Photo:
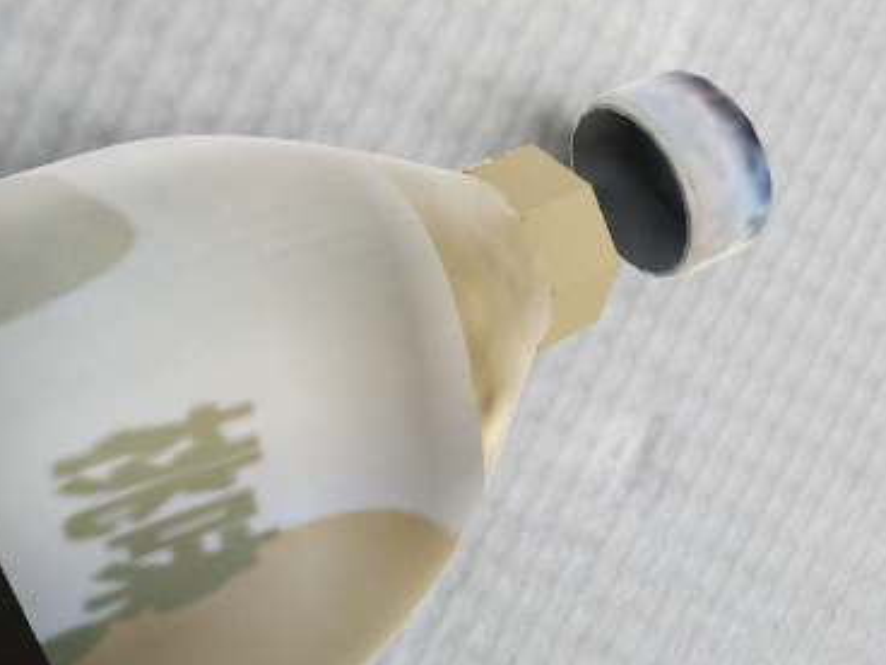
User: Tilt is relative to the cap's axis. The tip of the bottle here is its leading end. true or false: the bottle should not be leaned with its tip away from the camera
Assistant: true

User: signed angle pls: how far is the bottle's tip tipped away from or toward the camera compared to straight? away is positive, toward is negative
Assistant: +14.8°

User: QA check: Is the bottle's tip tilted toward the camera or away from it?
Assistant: The tip is tilted 14.8° away from the camera.

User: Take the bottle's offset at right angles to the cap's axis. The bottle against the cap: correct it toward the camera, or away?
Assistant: away

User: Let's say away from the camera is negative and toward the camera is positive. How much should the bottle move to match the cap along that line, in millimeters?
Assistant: -15.8 mm
